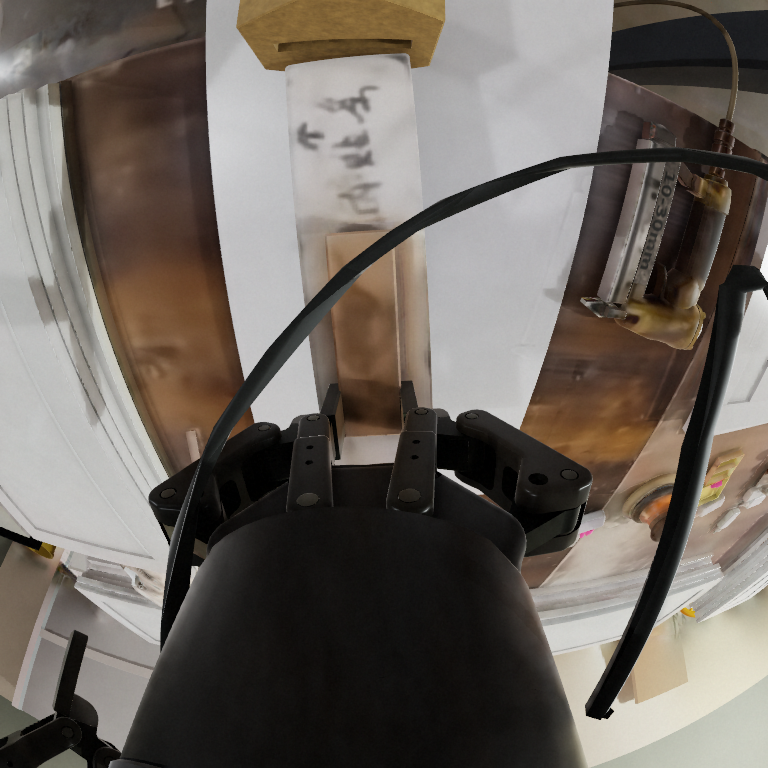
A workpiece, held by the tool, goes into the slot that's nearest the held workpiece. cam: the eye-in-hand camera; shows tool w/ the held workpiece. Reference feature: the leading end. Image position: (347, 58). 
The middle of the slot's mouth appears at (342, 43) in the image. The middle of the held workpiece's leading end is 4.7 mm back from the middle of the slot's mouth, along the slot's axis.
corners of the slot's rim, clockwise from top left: (273, 44), (412, 40), (411, 48), (277, 52)
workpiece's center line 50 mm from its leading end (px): (353, 151)
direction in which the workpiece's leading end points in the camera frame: [-0.06, -0.93, -0.36]
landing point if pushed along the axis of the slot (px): (347, 51)

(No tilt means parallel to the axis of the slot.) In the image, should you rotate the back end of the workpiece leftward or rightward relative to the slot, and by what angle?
Leftward, 4.8°

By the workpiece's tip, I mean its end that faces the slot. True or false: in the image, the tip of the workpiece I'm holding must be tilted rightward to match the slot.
True

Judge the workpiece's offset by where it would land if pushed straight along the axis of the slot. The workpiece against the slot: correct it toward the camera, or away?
toward the camera

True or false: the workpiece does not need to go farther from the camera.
True

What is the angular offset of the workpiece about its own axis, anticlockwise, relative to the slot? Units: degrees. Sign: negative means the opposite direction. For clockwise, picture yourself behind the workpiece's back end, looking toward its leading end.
1.0

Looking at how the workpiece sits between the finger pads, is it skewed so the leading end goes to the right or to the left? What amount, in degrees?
left, 0.2°
